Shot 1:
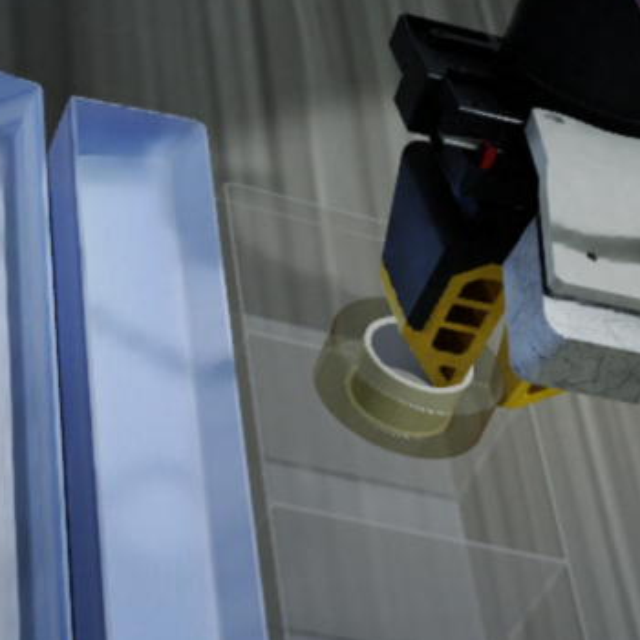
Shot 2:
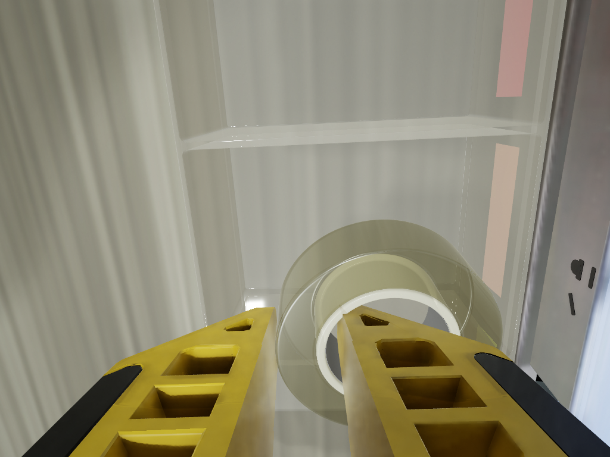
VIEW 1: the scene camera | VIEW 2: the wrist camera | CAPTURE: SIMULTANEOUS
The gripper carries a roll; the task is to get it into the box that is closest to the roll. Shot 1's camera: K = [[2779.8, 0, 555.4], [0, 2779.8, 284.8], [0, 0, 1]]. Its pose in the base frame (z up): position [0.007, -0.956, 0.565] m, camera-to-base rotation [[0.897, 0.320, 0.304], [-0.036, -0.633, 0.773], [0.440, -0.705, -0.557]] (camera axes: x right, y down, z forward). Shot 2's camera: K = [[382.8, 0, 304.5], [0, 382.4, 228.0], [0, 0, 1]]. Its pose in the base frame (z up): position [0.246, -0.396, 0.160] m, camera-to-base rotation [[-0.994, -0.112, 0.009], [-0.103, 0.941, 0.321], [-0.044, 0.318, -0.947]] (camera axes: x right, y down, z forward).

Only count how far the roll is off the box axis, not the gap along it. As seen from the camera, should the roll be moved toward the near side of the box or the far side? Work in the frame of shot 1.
near
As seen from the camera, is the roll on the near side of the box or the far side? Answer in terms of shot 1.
far
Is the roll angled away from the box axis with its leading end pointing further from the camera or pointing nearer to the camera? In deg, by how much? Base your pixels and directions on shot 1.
3° nearer
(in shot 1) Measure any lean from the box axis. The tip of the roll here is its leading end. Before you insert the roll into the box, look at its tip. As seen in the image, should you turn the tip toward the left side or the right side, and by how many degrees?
The left side, 5 degrees
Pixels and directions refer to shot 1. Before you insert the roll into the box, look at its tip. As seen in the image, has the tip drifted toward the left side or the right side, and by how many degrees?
The right side, 5 degrees
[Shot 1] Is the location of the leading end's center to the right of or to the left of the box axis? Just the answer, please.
Left
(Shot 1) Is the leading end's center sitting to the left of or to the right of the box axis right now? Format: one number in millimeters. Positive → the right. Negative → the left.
-9
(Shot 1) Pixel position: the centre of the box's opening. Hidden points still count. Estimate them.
(405, 445)
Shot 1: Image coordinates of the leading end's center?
(398, 399)
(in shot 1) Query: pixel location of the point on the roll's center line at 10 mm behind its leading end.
(410, 373)
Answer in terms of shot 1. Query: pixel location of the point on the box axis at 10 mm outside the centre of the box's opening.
(419, 422)
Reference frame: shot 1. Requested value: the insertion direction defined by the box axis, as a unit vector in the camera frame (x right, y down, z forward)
[-0.44, 0.70, 0.56]
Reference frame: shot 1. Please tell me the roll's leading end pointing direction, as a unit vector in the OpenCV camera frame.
[-0.38, 0.77, 0.51]
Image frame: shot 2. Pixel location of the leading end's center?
(375, 307)
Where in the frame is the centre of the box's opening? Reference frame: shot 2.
(357, 261)
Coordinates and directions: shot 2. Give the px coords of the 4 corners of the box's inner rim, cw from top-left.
(180, 149), (543, 132), (511, 357), (212, 361)
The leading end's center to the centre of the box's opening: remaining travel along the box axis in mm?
7 mm
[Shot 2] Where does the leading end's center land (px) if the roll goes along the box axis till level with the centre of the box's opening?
(372, 294)
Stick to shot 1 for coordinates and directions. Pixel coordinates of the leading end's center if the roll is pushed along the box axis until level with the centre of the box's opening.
(388, 416)
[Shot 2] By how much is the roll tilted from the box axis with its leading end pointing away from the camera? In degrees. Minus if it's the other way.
-6
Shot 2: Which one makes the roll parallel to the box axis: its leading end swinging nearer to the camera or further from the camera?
Further
